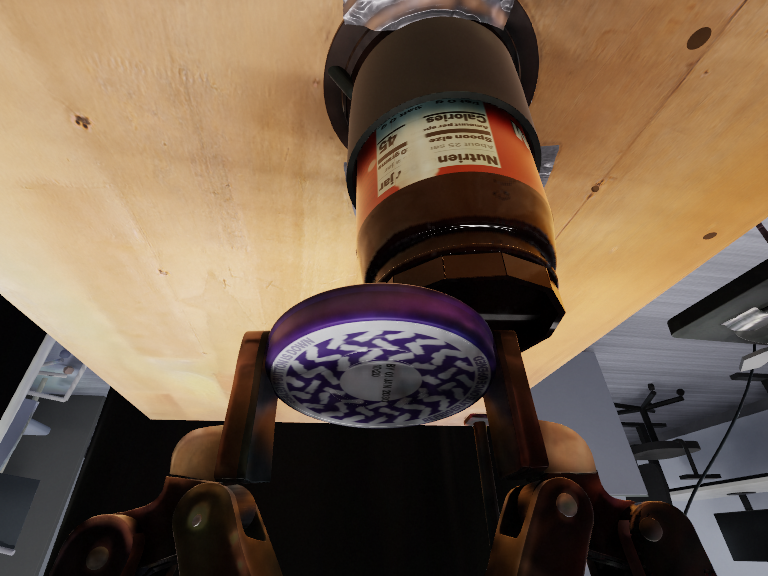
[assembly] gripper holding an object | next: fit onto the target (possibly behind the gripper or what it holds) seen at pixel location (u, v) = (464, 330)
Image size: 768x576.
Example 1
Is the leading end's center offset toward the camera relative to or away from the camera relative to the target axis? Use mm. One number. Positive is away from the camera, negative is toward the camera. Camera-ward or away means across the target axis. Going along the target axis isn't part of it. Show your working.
Leading end at [380, 356], target at [464, 330]
Gap along the axis ≈ 8.8 mm
Pushed straight on, it lands at [380, 330]
Its miss has a component of 6.0 px toward the camera
Scale that way ≈ 1.45 px/mm
Offset = 6.0 / 1.45 = 4.1 mm
Final answer: -4.1

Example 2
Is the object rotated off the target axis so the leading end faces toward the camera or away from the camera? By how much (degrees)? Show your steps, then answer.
If it were straight, the object would be seen about 66° from end-on
It's seen about 58° from end-on
Its rear end leans 66 - 58 = 8° toward the camera, so its leading end points away from the camera
Final answer: 8° away

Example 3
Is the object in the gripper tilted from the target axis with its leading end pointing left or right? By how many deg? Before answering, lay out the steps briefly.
Leading end at [380, 356]
10 mm back along its center line: [381, 386]
If it were straight, that would be at [381, 388]
The difference has a component of 0.2 px right
At about 3.44 px/mm, that's 0.2 / 3.44 = 0.1 mm
Its rear end leans asin(0.1 / 10) = 1° that way, so its leading end points left
Final answer: 1° left

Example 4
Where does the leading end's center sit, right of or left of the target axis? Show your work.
Leading end at [380, 356], target at [464, 330]
Gap along the axis ≈ 8.8 mm
Pushed straight on, it lands at [380, 330]
Its miss has a component of 83.5 px left
Scale that way ≈ 3.15 px/mm
Offset = 83.5 / 3.15 = 26.5 mm
Final answer: Left
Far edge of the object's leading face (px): [392, 404]
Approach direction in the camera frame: [-0.02, -0.83, 0.56]
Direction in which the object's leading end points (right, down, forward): [-0.01, -0.75, 0.66]
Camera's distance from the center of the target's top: 12.7 cm
